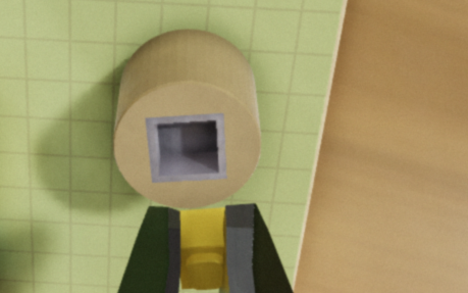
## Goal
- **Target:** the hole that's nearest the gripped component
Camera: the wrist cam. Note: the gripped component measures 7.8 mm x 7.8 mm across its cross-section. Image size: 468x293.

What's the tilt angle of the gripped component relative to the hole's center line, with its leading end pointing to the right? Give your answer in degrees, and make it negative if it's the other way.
0
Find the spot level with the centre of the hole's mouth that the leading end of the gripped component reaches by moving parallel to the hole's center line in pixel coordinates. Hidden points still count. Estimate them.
(203, 167)
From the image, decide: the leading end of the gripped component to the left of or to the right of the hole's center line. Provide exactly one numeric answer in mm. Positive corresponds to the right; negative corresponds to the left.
2.9
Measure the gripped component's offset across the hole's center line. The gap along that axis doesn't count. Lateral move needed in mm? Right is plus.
-2.9 mm
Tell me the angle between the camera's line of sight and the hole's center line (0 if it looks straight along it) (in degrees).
32 degrees
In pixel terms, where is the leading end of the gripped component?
(205, 229)
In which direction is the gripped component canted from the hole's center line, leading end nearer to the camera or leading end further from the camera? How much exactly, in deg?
further, 1 degree
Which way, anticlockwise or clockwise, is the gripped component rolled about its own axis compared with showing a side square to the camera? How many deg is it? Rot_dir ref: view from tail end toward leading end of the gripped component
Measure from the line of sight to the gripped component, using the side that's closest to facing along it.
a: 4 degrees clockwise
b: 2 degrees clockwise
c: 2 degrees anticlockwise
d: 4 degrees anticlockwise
d
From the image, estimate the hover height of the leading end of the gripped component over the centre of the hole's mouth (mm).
17.5 mm
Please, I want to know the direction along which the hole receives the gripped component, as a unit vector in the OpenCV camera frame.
[0.05, -0.59, 0.81]
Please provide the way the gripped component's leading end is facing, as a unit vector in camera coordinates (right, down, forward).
[0.06, -0.58, 0.81]
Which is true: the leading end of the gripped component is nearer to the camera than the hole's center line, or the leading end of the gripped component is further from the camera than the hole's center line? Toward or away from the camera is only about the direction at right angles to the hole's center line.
further
